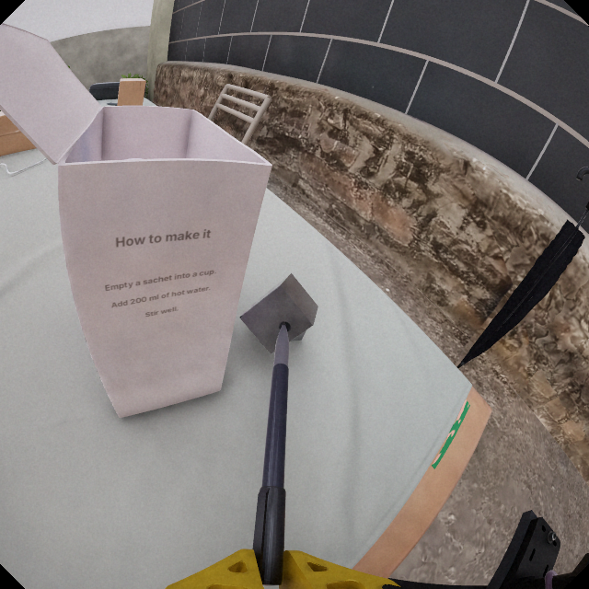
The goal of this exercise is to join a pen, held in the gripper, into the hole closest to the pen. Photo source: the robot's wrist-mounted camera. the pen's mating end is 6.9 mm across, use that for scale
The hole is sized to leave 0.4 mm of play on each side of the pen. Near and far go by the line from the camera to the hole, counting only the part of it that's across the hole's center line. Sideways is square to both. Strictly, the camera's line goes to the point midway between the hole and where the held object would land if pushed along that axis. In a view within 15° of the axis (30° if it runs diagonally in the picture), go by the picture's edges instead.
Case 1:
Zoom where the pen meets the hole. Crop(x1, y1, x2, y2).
crop(240, 260, 340, 360)
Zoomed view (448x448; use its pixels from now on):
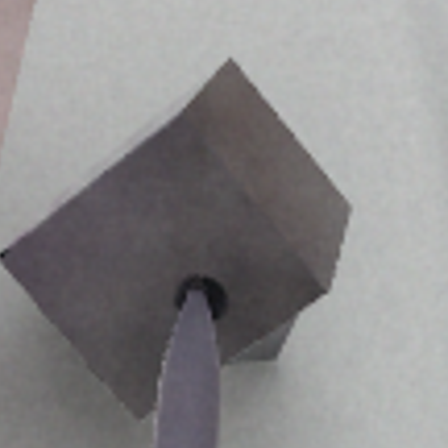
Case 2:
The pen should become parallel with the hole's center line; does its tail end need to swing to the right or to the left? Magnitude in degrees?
left, 14°
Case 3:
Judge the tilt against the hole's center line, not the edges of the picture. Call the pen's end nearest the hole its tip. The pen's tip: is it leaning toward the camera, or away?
toward
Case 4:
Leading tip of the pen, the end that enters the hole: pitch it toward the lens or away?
Away
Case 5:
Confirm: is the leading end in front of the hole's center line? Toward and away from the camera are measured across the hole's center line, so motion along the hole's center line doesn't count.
yes
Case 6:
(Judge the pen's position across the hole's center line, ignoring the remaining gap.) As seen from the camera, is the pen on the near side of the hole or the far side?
near
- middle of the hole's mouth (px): (200, 301)
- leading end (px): (198, 277)
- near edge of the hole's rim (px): (211, 280)
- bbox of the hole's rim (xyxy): [175, 276, 226, 324]
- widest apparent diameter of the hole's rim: 52 px
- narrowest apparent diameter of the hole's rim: 46 px
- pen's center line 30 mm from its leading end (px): (187, 422)
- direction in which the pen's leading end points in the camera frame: [0.02, -0.53, 0.85]
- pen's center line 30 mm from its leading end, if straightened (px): (150, 364)
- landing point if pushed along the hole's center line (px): (202, 270)
